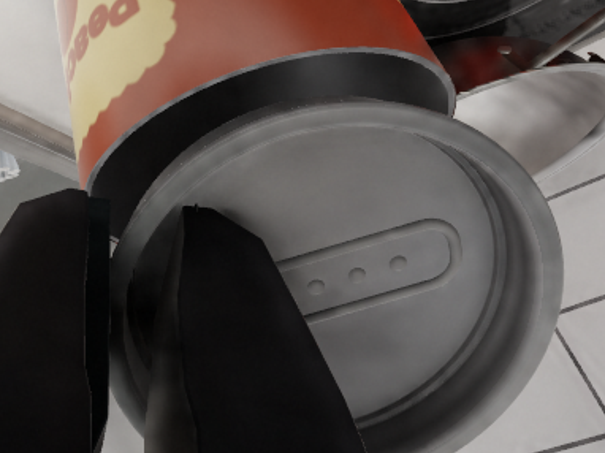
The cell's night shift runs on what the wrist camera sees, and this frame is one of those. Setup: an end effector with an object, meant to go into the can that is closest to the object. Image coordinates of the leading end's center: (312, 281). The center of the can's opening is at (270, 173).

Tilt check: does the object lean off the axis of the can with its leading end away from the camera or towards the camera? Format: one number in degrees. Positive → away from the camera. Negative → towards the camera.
36
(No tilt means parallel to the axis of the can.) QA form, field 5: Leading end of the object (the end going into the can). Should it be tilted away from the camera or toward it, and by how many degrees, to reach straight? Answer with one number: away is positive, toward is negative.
-36°
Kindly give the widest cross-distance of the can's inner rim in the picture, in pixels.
373
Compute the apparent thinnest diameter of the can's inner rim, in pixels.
164
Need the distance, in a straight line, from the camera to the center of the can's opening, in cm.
10.6 cm
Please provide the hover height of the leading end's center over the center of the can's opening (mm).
19.4
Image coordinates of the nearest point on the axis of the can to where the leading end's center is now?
(309, 280)
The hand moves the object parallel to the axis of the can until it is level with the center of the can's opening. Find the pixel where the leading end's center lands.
(273, 173)
